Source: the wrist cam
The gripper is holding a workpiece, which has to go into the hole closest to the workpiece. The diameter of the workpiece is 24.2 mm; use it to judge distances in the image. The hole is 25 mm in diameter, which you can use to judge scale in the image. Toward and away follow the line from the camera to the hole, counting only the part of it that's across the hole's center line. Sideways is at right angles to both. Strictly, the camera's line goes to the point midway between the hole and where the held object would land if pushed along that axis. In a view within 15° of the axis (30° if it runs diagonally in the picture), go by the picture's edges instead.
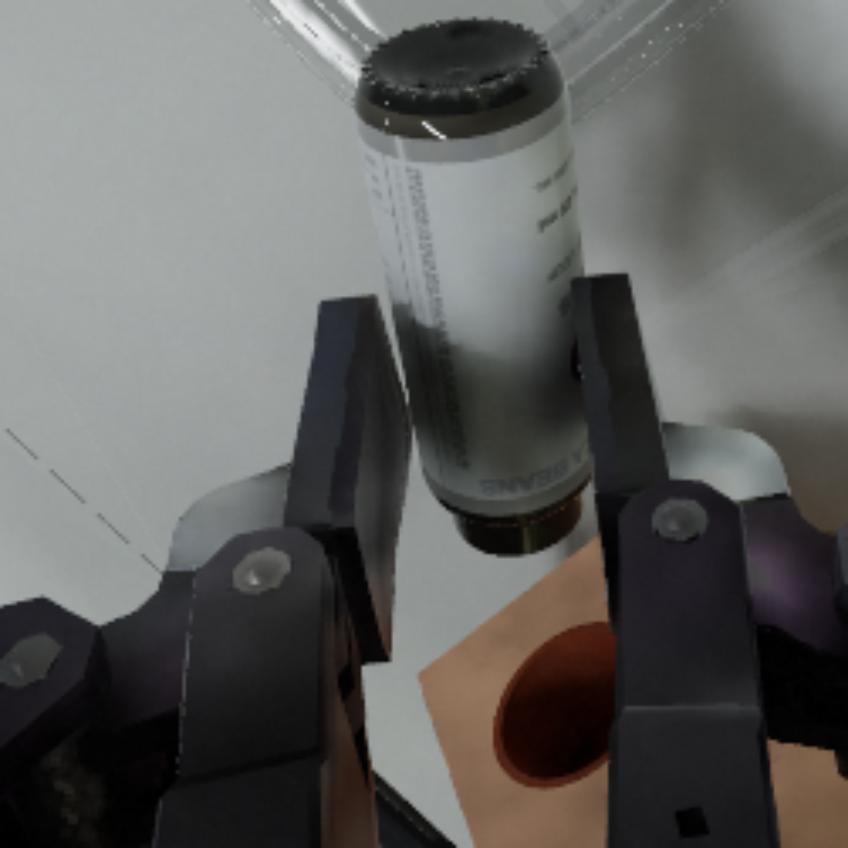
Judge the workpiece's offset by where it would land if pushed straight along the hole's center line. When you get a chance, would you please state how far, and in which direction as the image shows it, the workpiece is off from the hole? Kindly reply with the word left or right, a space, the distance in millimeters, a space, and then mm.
right 12 mm

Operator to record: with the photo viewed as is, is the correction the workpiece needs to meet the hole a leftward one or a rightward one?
Leftward

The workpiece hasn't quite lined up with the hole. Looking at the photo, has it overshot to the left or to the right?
It has overshot to the right.

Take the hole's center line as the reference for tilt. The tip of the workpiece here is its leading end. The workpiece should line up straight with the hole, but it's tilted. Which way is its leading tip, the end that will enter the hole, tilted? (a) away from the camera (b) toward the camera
a

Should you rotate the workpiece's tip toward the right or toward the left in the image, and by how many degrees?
Toward the right, 21°

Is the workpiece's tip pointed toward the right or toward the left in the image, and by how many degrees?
Toward the left, 21°

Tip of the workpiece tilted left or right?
Left
